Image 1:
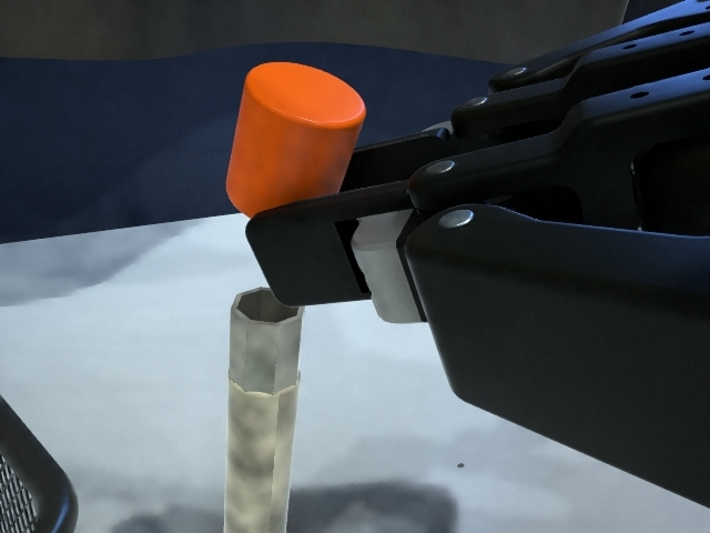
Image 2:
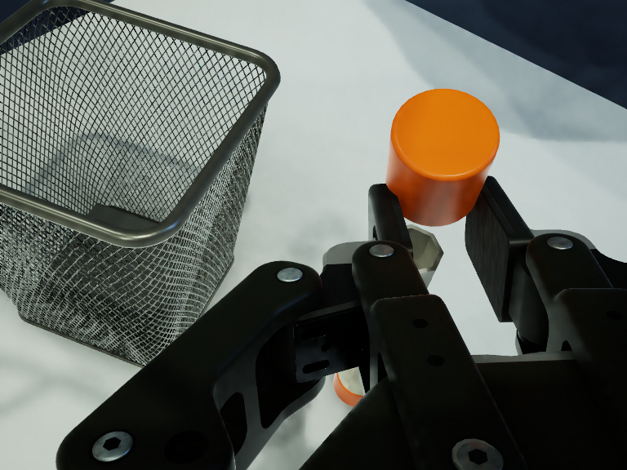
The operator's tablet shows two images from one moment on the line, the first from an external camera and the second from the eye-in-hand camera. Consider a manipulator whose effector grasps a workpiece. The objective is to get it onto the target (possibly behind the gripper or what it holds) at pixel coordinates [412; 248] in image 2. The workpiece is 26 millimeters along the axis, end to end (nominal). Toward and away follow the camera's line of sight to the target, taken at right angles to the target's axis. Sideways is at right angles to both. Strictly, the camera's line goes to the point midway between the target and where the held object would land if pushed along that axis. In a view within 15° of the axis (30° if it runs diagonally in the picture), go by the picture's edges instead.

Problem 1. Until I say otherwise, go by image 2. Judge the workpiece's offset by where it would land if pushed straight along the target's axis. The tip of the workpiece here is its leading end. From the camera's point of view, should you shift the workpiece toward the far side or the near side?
The far side

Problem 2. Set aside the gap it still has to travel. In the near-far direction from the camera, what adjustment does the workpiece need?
Move it farther from the camera.

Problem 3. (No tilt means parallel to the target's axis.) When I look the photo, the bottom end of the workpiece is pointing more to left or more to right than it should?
right

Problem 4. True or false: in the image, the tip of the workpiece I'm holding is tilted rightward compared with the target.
True

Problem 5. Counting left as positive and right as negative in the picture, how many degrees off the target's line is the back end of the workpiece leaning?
3°

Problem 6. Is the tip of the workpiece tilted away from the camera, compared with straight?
Yes

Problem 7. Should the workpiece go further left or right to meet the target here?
right

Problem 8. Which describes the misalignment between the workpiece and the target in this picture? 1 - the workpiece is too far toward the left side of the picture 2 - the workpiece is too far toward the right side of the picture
1
